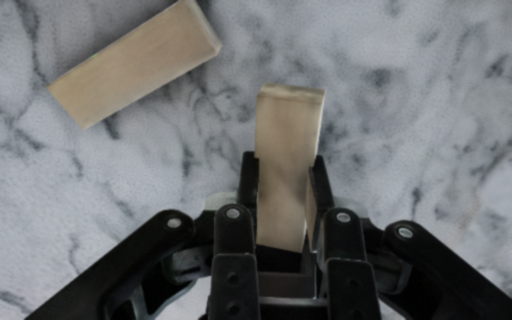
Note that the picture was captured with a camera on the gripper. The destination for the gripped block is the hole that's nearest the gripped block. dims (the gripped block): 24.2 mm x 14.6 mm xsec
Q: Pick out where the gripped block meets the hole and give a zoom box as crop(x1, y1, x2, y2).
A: crop(120, 20, 420, 320)
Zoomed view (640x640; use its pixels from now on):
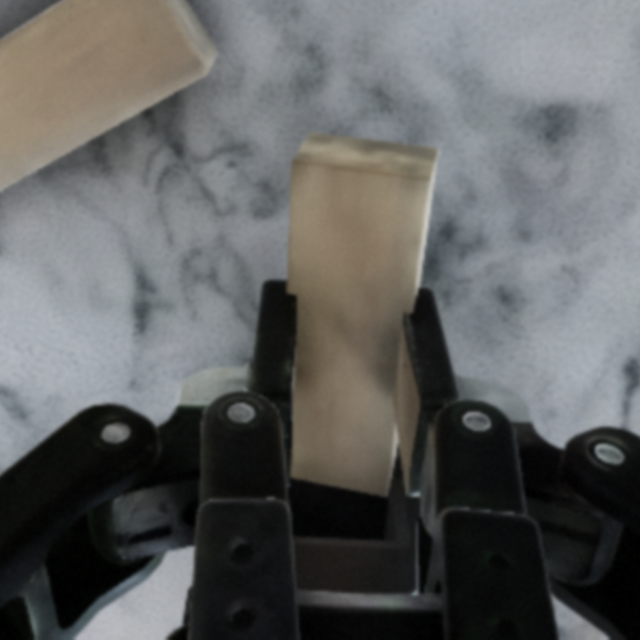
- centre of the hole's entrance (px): (332, 508)
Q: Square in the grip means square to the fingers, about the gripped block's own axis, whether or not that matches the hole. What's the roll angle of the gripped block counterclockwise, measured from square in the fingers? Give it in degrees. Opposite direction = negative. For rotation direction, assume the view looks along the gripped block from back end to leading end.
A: -13
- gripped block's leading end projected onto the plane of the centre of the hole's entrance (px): (338, 473)
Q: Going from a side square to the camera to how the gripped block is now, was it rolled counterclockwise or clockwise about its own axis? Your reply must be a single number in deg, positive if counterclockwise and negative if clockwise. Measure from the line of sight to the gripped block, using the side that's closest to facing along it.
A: -8
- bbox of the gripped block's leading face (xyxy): [278, 433, 396, 498]
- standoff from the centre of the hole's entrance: 0.0029 m
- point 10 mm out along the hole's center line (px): (335, 474)
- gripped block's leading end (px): (338, 464)
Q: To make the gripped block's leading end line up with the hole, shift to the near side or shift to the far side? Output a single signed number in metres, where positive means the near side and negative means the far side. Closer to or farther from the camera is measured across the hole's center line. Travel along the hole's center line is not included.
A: +0.0107
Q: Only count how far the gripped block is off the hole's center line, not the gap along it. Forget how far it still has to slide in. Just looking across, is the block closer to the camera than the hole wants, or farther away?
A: farther away
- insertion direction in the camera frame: [-0.03, 0.84, 0.54]
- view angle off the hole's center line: 44°
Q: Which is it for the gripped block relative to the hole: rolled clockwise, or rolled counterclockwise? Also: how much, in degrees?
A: 12° clockwise
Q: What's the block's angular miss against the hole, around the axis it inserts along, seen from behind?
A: 12 degrees clockwise
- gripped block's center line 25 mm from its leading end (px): (346, 376)
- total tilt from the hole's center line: 0°
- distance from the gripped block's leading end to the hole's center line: 0.0107 m
